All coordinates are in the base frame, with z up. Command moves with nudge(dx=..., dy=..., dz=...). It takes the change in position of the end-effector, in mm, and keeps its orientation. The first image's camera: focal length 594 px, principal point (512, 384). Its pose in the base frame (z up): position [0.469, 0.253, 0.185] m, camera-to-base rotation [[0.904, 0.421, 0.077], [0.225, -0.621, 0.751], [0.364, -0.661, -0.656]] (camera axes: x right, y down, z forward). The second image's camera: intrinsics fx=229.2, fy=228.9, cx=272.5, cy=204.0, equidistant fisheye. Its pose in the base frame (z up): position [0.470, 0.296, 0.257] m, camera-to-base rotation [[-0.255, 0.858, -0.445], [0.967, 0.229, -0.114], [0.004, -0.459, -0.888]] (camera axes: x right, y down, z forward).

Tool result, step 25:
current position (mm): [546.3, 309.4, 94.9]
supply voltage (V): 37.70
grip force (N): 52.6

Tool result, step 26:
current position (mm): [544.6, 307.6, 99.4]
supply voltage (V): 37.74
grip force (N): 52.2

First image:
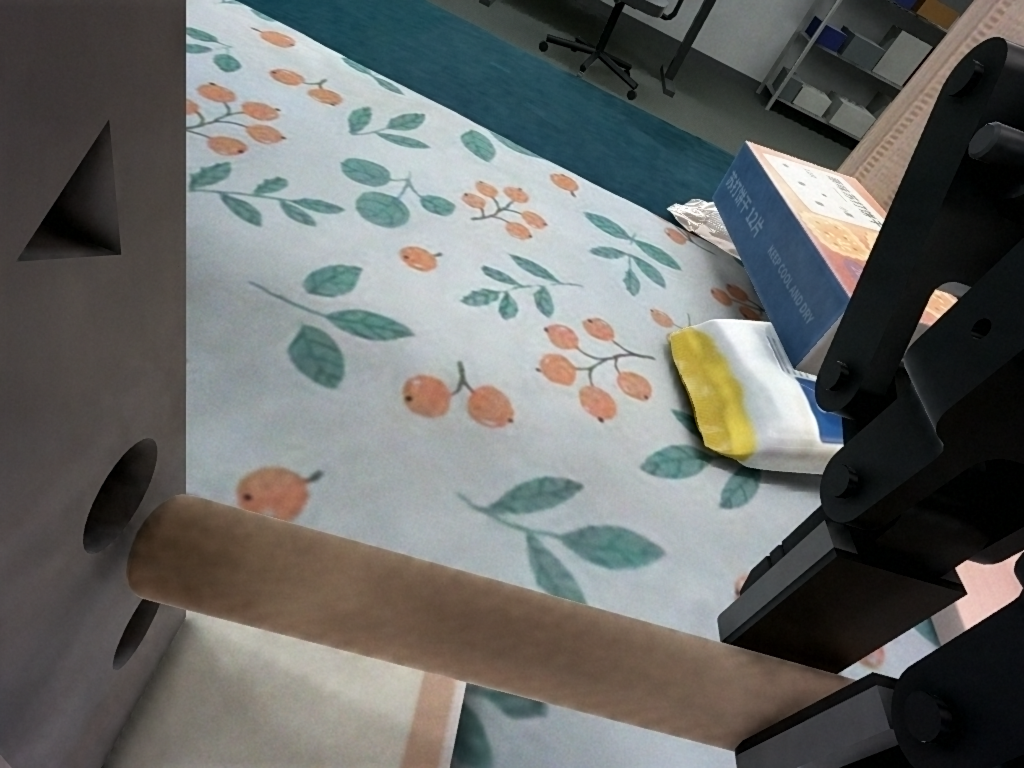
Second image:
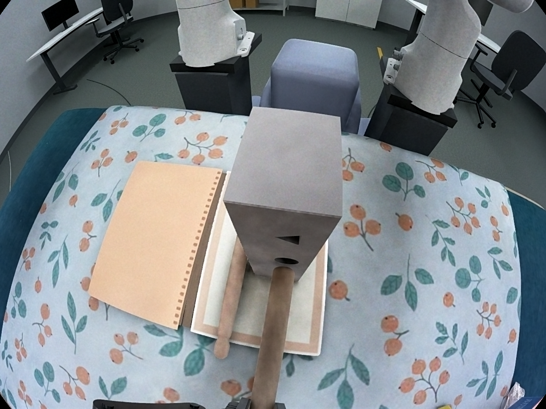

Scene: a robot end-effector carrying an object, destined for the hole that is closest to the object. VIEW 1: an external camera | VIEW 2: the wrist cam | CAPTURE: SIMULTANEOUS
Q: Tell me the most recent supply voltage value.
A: 37.74 V
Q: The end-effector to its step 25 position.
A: nudge(dx=1.7, dy=1.8, dz=-4.5)
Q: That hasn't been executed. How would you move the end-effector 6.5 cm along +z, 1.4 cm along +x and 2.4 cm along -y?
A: nudge(dx=14.0, dy=-24.0, dz=65.0)
